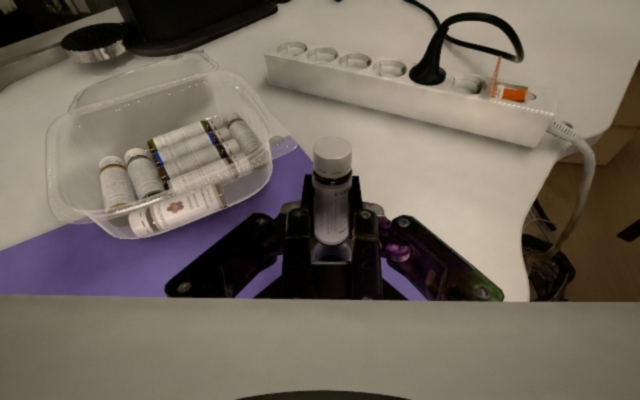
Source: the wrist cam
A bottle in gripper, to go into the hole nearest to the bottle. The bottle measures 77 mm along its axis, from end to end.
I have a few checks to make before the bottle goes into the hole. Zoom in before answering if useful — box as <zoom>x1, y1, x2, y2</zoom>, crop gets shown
<zoom>250, 100, 450, 300</zoom>
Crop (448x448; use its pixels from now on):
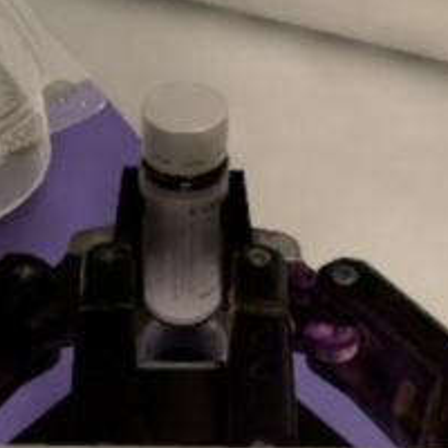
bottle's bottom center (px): (182, 302)
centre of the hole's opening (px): (182, 347)
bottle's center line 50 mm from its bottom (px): (183, 186)
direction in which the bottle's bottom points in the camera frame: [0.02, 0.70, 0.72]
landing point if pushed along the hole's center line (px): (182, 322)
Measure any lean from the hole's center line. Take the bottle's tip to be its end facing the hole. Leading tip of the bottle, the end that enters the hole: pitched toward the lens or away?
Toward the lens
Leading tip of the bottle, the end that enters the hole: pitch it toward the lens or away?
Away
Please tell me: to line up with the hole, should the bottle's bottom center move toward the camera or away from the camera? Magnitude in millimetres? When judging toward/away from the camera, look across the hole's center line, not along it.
toward, 9.5 mm
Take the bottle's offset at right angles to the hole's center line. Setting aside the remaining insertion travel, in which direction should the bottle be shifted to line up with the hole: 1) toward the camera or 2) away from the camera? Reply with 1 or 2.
1
